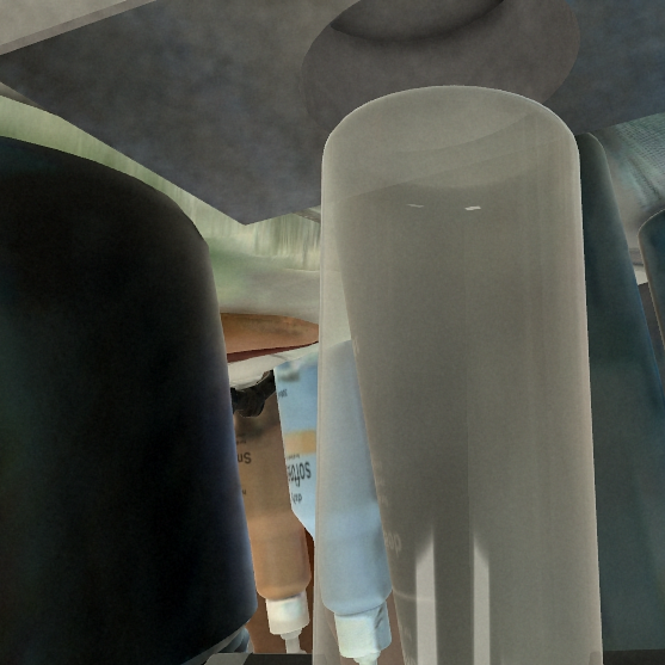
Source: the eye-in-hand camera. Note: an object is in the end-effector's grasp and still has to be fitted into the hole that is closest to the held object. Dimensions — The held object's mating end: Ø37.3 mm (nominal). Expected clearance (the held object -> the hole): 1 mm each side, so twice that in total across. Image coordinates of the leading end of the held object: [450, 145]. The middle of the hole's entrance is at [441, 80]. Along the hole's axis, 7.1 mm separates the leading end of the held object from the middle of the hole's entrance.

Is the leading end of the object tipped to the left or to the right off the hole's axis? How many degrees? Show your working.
Leading end at [450, 145]
50 mm back along its center line: [456, 488]
If it were straight, that would be at [518, 482]
The difference has a component of 62.3 px to the left
At about 7.31 px/mm, that's 62.3 / 7.31 = 8.5 mm
Its back end leans asin(8.5 / 50) = 10° that way, so its leading end points to the right
Final answer: 10° right
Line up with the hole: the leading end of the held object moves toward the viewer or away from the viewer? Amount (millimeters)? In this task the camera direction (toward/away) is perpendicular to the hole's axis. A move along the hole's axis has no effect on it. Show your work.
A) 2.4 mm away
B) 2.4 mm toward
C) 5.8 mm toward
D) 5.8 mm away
Leading end at [450, 145], hole at [441, 80]
Gap along the axis ≈ 7.1 mm
Pushed straight in, it lands at [441, 103]
Its miss has a component of 22.4 px away from the viewer
Scale that way ≈ 3.89 px/mm
Offset = 22.4 / 3.89 = 5.8 mm
Final answer: C
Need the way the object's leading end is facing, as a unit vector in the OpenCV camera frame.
[-0.02, -0.99, 0.15]
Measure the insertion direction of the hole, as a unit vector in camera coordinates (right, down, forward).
[-0.19, -0.97, 0.16]
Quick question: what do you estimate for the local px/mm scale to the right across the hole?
7.1
